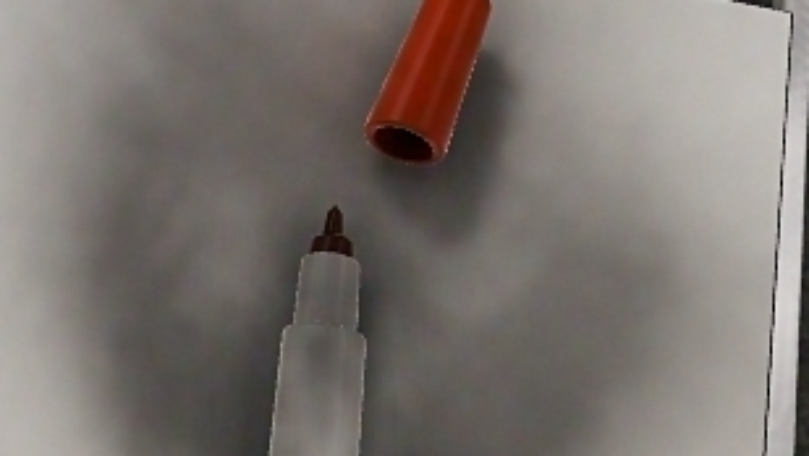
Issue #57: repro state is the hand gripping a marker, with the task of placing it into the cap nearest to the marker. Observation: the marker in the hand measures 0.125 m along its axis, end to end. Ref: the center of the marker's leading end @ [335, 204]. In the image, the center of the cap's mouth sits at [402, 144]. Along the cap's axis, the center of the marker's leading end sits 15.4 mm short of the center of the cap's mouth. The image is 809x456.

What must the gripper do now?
Tilt the marker's back end 16° left and 4° away from the camera, pivoting on its leading end. Shift the marker 7.7 mm right and 3.5 mm toward the camera. Then push it straight in.
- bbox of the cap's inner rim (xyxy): [373, 127, 432, 161]
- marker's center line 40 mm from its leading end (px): [317, 413]
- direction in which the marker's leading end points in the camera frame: [0.15, -0.88, 0.45]
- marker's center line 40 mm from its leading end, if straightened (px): [255, 397]
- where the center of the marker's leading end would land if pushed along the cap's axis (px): [362, 137]
